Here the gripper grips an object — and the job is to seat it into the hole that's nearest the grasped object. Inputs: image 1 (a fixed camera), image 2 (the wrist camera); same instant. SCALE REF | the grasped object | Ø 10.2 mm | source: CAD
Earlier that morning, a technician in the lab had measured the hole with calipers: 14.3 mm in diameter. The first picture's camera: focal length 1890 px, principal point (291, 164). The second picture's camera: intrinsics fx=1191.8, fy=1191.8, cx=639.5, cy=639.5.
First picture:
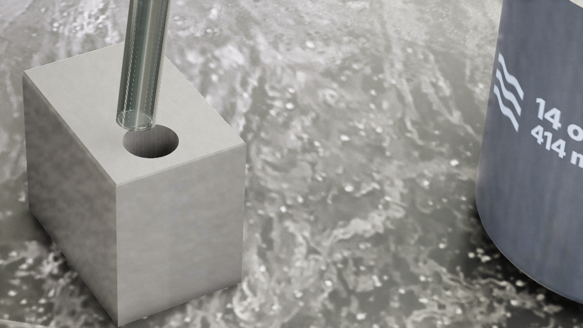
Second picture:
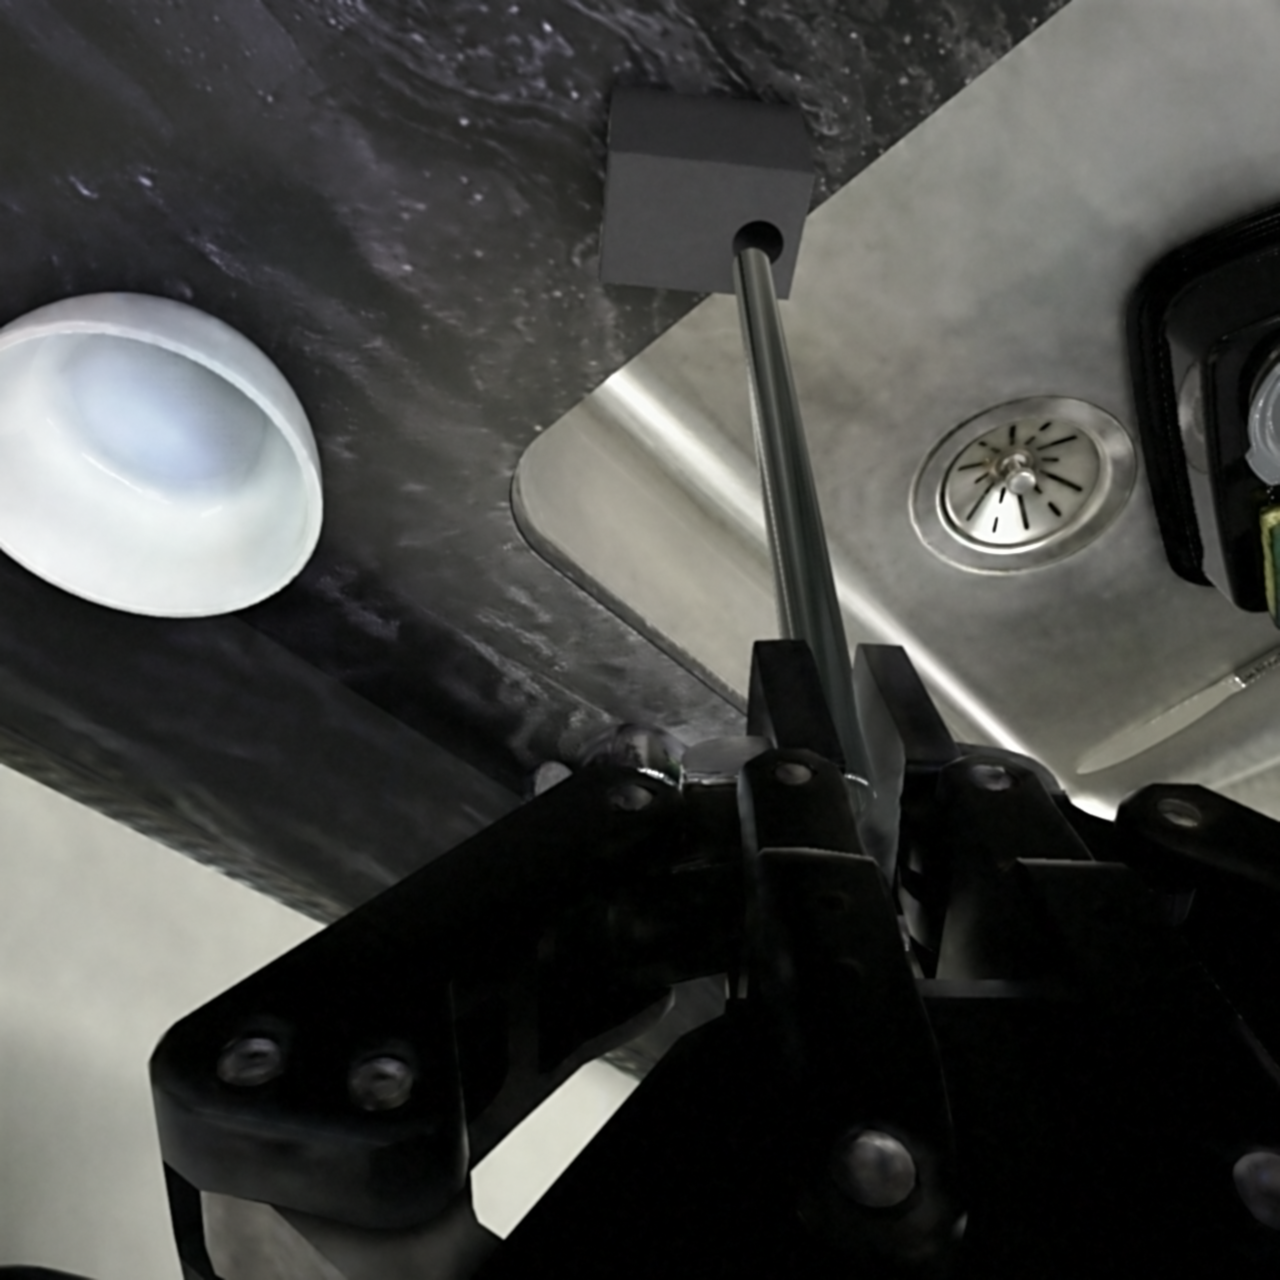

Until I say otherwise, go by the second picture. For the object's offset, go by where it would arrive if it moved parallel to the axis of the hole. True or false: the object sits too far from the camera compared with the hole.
True
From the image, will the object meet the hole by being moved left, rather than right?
No
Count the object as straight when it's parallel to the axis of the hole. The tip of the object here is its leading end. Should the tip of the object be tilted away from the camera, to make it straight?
No
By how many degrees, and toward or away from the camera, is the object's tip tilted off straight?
8.2 degrees, away from the camera.
